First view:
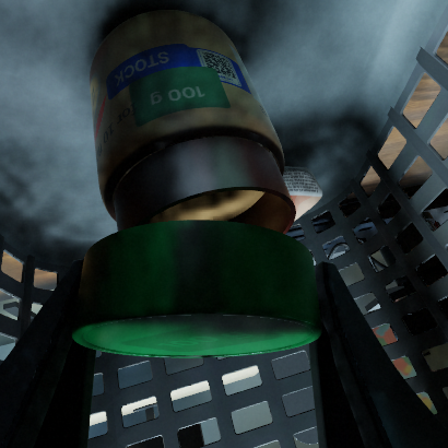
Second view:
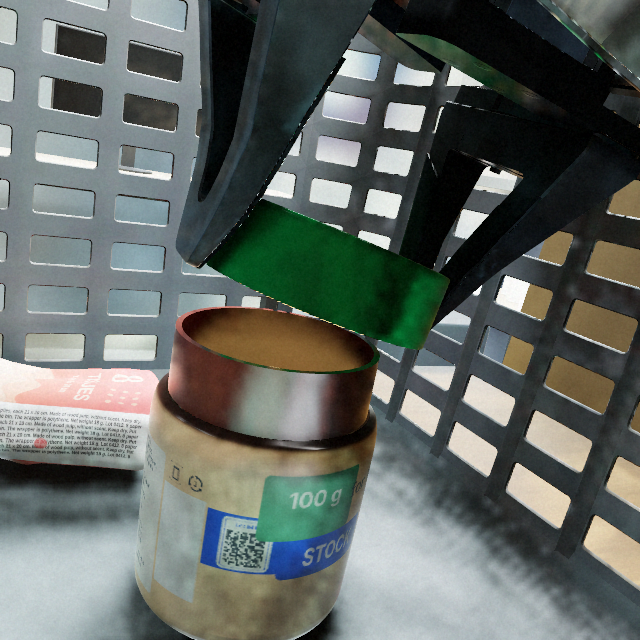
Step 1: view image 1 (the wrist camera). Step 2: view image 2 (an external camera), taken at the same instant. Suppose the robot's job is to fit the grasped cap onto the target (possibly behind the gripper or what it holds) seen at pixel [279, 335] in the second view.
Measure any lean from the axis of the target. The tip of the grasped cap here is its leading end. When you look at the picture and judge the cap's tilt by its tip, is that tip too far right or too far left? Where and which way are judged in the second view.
The tip is too far left.
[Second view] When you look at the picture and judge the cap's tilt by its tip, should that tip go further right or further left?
The tip should go further right.
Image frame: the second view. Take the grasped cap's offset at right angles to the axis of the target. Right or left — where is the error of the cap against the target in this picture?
Right
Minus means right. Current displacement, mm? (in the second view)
-7.4 mm
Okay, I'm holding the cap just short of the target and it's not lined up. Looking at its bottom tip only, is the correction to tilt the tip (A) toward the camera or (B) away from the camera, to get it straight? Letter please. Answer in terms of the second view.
B
